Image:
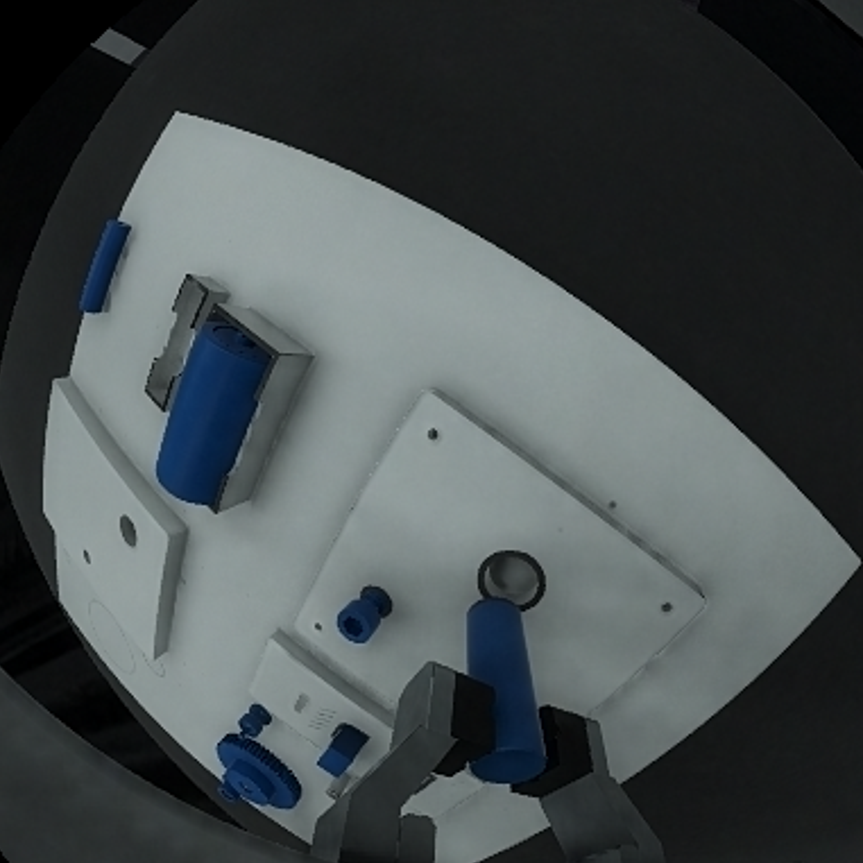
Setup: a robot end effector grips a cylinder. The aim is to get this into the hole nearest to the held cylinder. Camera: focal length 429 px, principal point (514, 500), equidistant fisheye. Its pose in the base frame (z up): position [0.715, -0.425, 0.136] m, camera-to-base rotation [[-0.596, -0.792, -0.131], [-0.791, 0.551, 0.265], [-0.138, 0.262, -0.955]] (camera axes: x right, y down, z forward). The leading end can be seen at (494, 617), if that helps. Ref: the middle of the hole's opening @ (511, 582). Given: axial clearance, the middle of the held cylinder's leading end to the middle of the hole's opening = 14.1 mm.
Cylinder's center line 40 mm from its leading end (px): (503, 731)
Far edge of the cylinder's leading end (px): (486, 636)
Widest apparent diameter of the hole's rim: 55 px
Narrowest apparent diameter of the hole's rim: 48 px
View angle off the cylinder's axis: 41 deg
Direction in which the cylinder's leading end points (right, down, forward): [-0.09, -0.43, 0.90]
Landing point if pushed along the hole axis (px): (501, 594)
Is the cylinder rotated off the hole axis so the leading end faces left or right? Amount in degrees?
Left, 15 deg
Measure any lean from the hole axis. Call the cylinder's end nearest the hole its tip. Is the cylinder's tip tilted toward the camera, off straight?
Yes.
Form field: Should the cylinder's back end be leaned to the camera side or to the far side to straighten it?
The back end should be leaned 6° to the camera side.
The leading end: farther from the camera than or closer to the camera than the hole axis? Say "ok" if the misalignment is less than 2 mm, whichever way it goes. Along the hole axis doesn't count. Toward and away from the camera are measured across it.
Farther
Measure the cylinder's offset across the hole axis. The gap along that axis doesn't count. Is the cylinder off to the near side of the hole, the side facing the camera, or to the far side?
far
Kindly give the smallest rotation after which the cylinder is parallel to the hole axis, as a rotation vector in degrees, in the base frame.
[-4, 16, 0]
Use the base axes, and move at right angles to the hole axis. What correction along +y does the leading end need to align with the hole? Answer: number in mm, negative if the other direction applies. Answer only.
-5.2
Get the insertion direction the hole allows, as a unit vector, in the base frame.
[0.00, 0.00, -1.00]
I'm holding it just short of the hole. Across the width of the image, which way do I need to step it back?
To the right.
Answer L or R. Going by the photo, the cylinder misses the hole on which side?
L
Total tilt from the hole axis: 16 deg
